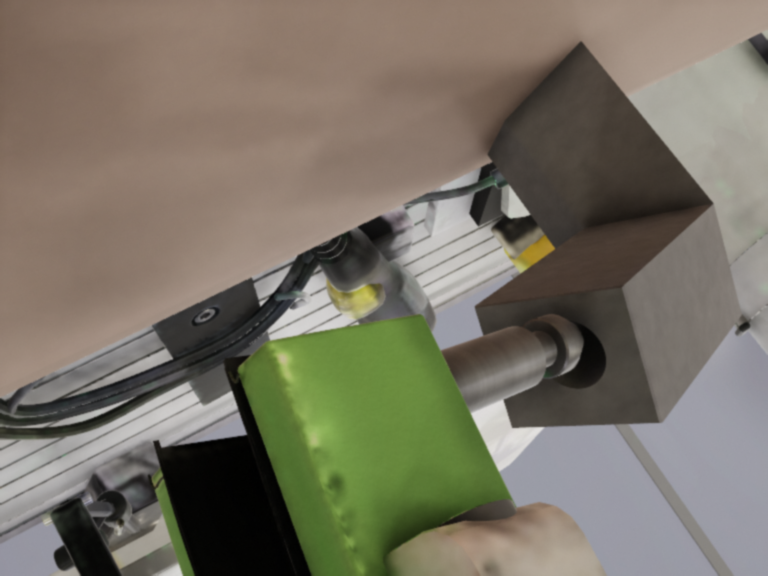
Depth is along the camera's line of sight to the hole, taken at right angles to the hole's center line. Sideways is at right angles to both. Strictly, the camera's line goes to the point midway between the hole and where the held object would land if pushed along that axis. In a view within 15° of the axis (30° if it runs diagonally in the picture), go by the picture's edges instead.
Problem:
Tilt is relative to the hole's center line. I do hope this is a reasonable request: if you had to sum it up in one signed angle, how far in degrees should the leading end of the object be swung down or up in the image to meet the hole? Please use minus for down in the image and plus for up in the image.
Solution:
+12°
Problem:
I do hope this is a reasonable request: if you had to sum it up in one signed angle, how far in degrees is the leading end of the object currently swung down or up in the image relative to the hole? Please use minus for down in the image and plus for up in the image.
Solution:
-12°
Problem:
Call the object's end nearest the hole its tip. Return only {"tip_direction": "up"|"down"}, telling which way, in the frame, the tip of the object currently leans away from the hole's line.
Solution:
{"tip_direction": "down"}
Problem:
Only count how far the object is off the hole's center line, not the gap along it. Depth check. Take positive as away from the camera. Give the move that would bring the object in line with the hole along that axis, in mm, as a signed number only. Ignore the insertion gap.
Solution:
+3.1
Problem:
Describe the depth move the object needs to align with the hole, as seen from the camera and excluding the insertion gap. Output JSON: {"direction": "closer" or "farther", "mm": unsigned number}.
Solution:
{"direction": "farther", "mm": 3.1}
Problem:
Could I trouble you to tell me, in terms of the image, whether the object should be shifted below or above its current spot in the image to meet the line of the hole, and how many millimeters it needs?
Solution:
Below, 2.2 mm
